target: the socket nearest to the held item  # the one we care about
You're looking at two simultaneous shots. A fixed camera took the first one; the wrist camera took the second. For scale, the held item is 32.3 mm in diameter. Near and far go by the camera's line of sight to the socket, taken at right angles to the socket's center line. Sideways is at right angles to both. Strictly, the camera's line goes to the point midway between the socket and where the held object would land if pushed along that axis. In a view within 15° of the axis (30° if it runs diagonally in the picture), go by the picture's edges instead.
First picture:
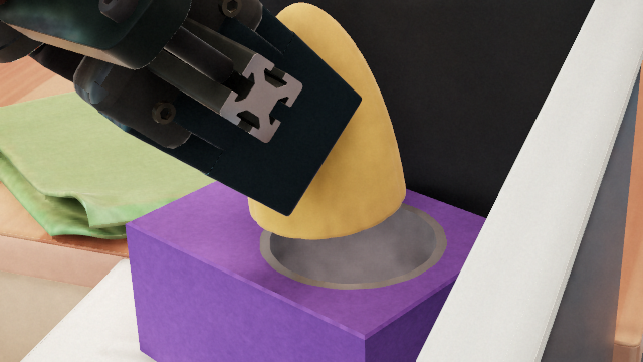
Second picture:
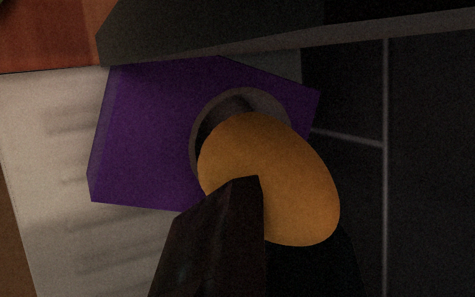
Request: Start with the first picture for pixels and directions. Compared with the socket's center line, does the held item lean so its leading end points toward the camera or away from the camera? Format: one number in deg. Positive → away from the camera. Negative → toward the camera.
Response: +3
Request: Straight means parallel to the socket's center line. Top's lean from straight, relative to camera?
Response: 3° toward the camera.
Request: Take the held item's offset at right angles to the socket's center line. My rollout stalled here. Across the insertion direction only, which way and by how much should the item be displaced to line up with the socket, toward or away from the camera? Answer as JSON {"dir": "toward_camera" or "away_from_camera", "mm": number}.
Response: {"dir": "away_from_camera", "mm": 1.1}
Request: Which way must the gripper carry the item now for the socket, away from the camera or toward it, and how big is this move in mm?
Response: Away from the camera, 1.1 mm.
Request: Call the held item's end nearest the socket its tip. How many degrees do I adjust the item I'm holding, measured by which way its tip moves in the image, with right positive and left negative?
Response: -6°
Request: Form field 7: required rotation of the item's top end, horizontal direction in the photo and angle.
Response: Right, 6°
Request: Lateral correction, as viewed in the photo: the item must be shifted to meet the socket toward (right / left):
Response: Right
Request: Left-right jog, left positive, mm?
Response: -5.1 mm
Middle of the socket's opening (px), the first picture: [352, 239]
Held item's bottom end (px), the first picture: [327, 199]
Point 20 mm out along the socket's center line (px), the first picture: [351, 154]
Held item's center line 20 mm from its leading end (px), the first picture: [315, 112]
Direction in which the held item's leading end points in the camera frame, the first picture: [0.12, 0.87, 0.49]
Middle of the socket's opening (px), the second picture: [244, 145]
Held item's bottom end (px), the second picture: [247, 162]
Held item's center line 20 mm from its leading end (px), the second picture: [276, 186]
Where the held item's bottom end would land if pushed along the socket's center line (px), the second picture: [233, 156]
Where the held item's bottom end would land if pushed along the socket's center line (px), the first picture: [329, 243]
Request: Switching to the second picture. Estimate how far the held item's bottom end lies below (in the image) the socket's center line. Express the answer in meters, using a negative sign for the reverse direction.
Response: +0.0047
